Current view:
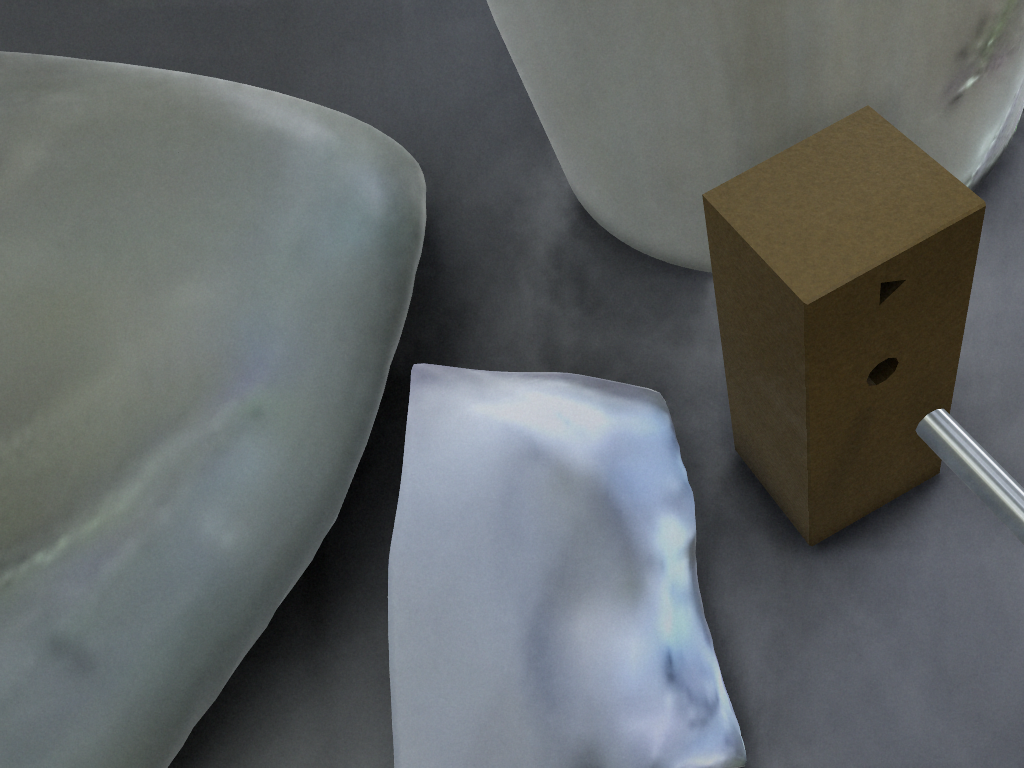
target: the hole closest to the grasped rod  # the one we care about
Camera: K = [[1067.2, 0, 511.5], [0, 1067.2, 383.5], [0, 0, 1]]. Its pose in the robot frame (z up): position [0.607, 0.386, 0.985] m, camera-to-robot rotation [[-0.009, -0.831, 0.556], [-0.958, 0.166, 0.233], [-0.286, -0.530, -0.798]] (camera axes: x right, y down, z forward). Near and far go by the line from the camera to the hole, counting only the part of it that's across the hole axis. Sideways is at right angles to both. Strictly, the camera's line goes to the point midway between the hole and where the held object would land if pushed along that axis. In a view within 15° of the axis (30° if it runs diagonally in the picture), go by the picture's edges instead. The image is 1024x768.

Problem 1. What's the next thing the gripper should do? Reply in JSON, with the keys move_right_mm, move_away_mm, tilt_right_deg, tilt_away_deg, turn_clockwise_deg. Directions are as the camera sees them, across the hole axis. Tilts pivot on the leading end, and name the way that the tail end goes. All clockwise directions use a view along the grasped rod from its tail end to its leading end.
{"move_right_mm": -0.1, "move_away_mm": -0.4, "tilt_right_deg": -1, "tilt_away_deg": 1, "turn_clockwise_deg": 0}
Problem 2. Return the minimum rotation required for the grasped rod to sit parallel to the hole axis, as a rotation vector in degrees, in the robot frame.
[0, -1, 0]
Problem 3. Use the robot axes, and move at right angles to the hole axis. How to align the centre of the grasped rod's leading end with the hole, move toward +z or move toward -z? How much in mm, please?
+z, 0.4 mm
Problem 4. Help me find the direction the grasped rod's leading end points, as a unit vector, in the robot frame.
[0.90, 0.44, -0.02]
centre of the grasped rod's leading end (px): (930, 421)
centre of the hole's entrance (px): (882, 371)
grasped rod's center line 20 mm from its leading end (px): (1019, 512)
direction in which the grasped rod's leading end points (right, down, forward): [-0.43, -0.66, 0.62]
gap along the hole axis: 11.9 mm
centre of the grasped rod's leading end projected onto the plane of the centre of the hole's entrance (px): (883, 372)
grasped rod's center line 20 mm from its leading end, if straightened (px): (1018, 514)
